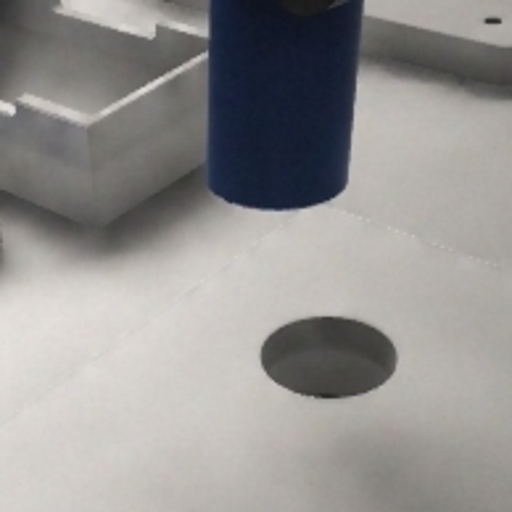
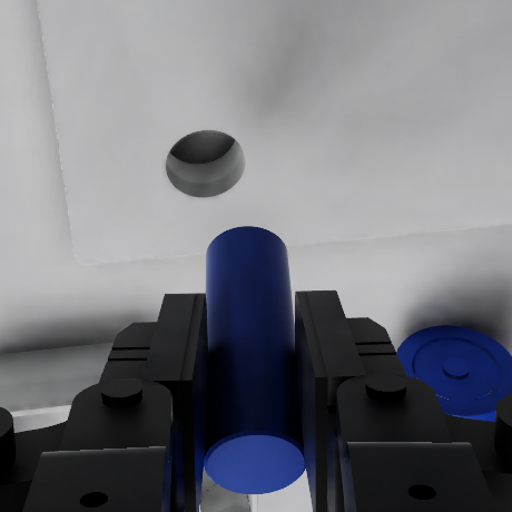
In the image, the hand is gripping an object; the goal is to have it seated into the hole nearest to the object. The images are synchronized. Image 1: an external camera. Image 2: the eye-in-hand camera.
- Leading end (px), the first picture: (276, 183)
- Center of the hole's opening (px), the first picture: (328, 355)
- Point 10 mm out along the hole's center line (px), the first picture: (331, 292)
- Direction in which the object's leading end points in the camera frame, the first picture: [0.08, 0.83, 0.56]
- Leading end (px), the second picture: (246, 256)
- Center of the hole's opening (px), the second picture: (206, 164)
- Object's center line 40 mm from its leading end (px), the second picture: (253, 419)
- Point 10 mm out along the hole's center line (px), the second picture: (211, 191)
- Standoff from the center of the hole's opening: 26 mm
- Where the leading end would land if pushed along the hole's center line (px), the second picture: (229, 181)
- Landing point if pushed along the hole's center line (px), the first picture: (272, 360)
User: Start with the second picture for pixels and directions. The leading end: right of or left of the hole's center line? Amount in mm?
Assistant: Right, 4 mm
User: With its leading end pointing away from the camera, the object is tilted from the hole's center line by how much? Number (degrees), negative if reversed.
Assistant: -2
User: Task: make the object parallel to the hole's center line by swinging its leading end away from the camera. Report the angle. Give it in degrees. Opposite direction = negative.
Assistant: 2
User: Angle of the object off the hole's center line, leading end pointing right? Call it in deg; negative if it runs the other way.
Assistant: 7
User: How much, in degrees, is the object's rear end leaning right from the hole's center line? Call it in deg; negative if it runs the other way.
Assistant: -7
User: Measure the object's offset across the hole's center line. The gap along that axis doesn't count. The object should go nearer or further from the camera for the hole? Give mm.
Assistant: Nearer, 6 mm.
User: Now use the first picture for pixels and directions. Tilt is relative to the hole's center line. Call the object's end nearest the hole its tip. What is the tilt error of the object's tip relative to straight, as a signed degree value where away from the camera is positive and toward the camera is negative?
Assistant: -7°
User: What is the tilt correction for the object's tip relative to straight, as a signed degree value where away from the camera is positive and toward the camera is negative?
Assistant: +7°
